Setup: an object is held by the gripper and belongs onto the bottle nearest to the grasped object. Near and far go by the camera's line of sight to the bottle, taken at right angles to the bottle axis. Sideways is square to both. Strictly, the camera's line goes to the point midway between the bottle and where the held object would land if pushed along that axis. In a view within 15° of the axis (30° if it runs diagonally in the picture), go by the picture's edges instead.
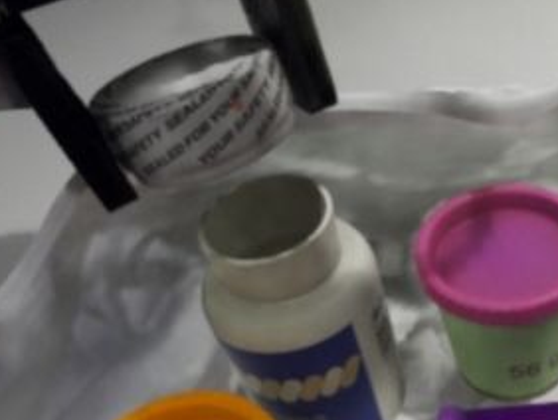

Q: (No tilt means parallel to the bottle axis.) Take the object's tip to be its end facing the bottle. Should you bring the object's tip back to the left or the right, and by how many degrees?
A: The left, 3°
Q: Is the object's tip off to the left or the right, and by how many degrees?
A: The right, 3°
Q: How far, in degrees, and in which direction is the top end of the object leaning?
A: 3° to the left
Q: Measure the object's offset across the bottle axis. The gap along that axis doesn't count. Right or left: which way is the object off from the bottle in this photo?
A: It's off to the left.
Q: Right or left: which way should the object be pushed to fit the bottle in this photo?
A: It should be pushed to the right.
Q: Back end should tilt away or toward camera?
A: toward
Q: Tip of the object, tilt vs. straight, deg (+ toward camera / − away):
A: 9°
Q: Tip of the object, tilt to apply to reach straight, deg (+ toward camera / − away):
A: -9°
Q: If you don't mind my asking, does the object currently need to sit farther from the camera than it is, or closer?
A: closer
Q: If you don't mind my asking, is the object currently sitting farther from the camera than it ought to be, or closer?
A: farther
